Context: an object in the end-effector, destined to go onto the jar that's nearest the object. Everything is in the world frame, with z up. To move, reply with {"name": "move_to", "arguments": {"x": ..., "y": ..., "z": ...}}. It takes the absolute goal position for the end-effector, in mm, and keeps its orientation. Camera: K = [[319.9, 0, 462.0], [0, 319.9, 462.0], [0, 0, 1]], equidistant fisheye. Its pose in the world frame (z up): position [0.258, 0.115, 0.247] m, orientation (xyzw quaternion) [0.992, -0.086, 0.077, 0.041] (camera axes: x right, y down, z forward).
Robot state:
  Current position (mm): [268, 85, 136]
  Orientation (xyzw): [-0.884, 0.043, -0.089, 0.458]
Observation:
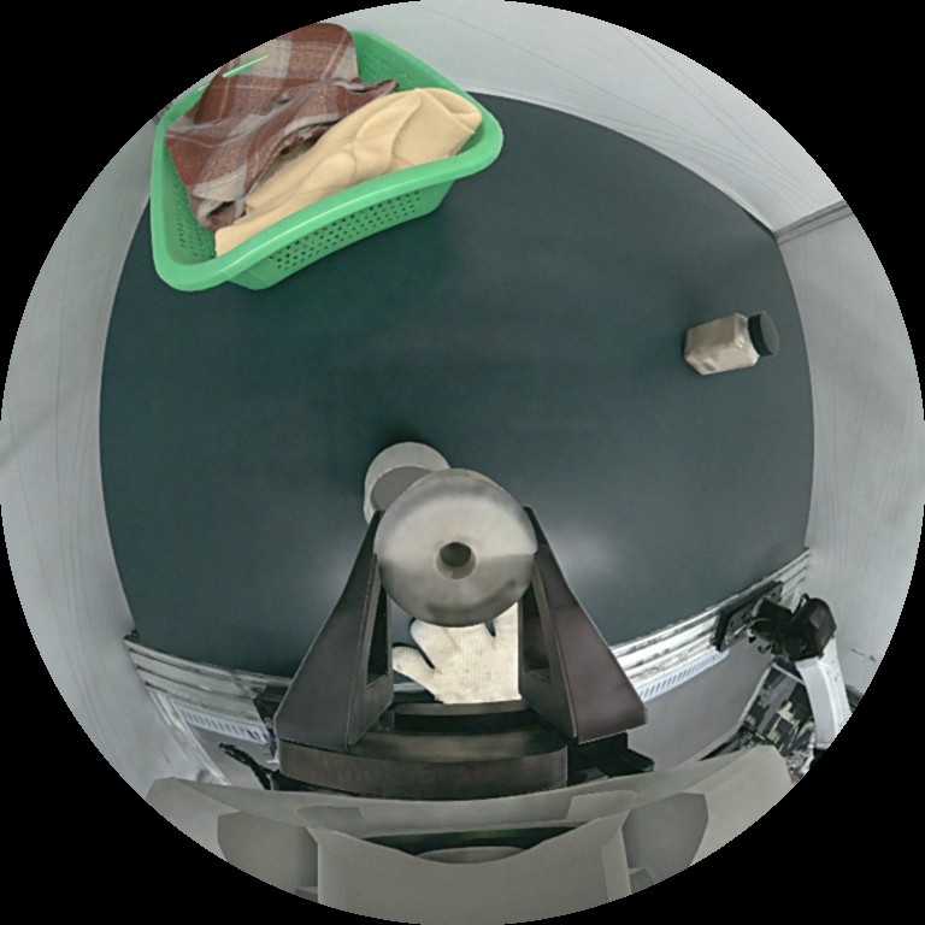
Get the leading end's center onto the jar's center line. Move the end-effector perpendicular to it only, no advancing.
{"name": "move_to", "arguments": {"x": 250, "y": 90, "z": 136}}
